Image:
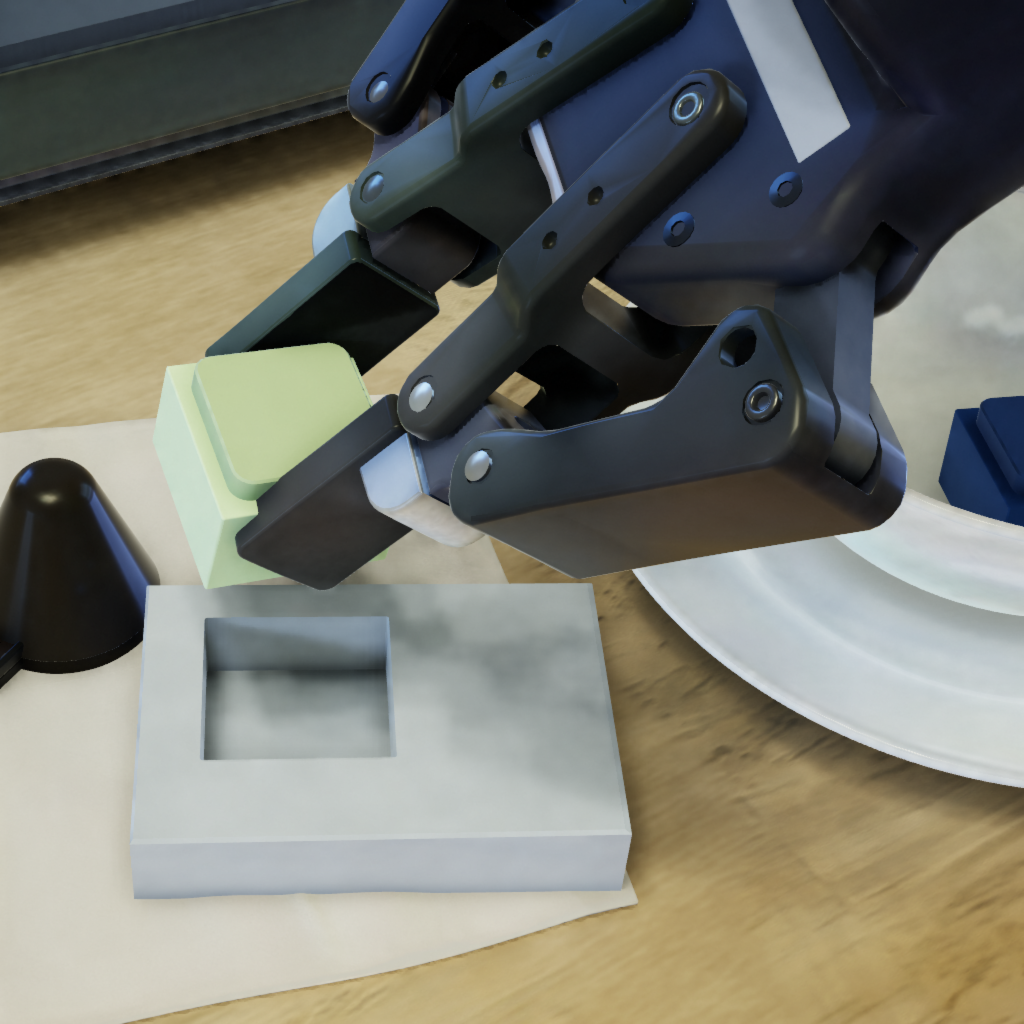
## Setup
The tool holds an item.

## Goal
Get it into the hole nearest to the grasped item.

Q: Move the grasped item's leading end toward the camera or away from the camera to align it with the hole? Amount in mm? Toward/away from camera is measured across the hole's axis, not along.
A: Toward, 13 mm

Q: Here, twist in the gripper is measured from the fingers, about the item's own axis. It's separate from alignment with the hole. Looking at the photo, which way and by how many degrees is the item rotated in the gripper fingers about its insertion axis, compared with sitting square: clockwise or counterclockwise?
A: counterclockwise, 9.2°

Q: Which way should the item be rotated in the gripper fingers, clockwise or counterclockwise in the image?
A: Clockwise

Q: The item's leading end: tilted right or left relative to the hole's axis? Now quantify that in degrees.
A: Left, 9.5°

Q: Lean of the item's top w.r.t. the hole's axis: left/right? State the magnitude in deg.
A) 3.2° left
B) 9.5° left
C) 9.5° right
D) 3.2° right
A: C

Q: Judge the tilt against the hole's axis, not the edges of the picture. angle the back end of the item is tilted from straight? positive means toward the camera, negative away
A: +9.2°

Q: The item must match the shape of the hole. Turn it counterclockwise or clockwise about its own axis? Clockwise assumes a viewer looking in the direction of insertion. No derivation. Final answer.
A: Clockwise

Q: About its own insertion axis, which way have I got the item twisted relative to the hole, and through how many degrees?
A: Counterclockwise, through 18.4 degrees.

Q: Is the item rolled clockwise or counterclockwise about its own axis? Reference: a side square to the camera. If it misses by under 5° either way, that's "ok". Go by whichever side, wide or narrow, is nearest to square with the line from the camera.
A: Counterclockwise

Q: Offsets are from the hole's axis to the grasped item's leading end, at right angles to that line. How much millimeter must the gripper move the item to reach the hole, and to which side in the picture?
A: 5 mm to the right

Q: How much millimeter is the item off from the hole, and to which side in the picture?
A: 5 mm to the left

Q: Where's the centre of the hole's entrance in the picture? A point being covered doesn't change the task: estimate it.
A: [298, 685]

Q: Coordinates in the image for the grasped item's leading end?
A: [268, 499]

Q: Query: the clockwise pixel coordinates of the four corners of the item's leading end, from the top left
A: [151, 439], [327, 416], [386, 559], [204, 590]

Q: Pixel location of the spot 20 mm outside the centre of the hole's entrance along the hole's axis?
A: [298, 606]

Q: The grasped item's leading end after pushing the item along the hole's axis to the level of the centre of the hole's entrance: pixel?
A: [269, 629]

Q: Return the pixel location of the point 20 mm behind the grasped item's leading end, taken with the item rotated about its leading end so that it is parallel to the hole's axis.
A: [267, 409]
